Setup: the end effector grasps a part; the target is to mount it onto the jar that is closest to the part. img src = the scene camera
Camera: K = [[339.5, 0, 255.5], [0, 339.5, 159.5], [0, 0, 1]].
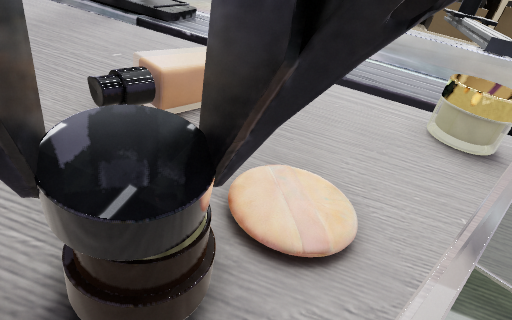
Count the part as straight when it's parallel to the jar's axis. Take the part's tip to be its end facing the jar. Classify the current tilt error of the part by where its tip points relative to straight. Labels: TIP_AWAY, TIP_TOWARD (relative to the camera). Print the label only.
TIP_AWAY
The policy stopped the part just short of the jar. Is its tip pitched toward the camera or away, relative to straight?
Its tip is pitched away from the camera.
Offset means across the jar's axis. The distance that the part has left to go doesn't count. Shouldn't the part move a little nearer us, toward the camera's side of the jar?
Yes
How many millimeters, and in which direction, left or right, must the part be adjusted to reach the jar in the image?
3.5 mm, right
